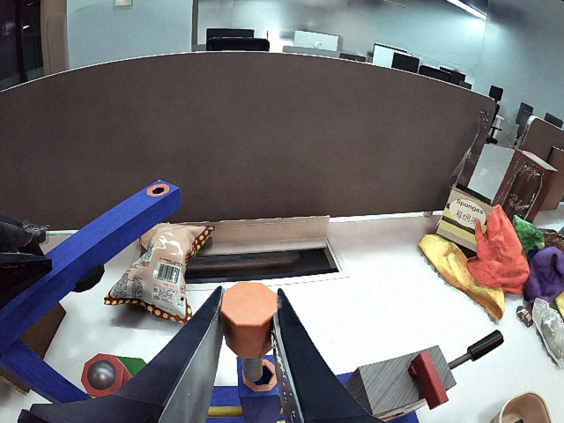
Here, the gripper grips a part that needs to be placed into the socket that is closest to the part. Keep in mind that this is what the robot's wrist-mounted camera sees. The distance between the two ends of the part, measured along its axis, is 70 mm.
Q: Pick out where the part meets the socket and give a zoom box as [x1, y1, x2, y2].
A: [210, 320, 310, 420]
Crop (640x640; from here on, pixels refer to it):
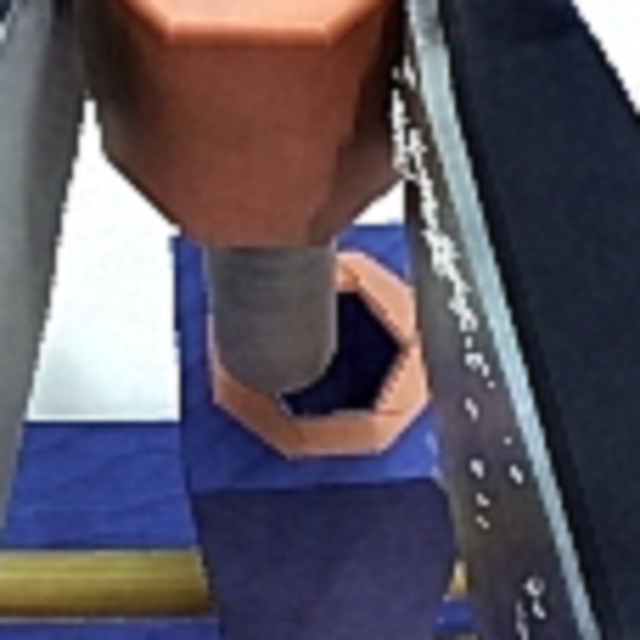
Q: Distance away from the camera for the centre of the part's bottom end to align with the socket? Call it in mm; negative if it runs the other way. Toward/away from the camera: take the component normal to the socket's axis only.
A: 3
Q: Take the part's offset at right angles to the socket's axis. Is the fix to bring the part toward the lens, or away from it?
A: Away from the lens, 3 mm.
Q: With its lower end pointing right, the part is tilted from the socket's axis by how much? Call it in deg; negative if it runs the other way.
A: 1
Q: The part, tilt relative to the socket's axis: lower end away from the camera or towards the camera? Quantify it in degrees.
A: 2° towards
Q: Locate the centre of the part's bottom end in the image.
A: [275, 362]
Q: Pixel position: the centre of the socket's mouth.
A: [324, 351]
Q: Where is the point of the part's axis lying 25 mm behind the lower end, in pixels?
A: [268, 241]
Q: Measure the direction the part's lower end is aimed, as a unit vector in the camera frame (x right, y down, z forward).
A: [-0.06, 0.83, 0.55]
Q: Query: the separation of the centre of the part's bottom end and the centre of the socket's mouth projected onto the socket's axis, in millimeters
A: 4
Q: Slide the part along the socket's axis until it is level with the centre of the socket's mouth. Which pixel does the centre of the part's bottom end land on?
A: [276, 376]
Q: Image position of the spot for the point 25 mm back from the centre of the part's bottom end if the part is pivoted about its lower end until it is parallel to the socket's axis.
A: [271, 252]
